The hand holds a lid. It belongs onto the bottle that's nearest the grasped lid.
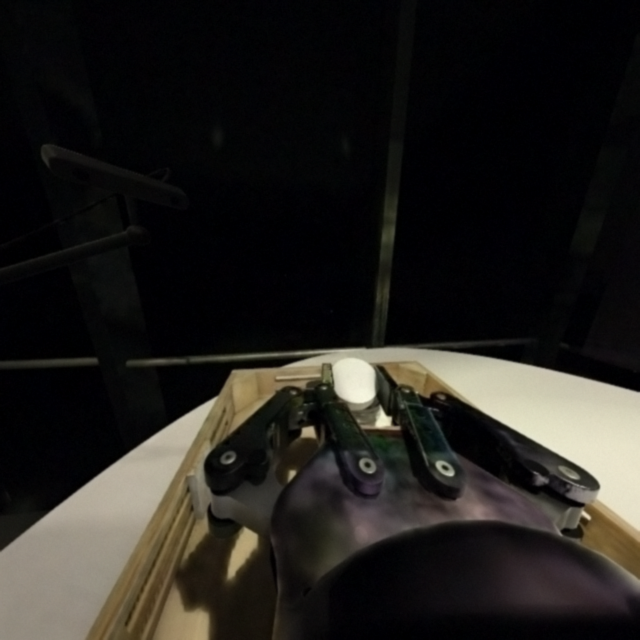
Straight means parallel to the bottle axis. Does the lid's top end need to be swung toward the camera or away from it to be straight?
The top end needs to be swung away from the camera.
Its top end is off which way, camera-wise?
Toward the camera.
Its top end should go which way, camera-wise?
Away from the camera.
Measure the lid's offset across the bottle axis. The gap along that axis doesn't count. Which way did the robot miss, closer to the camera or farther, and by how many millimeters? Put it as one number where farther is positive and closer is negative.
-5 mm
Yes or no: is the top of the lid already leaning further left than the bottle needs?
no
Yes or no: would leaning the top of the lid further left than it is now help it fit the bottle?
yes
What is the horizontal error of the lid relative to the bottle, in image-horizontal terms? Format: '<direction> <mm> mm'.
left 7 mm
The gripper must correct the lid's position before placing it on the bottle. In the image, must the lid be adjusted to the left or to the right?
To the right
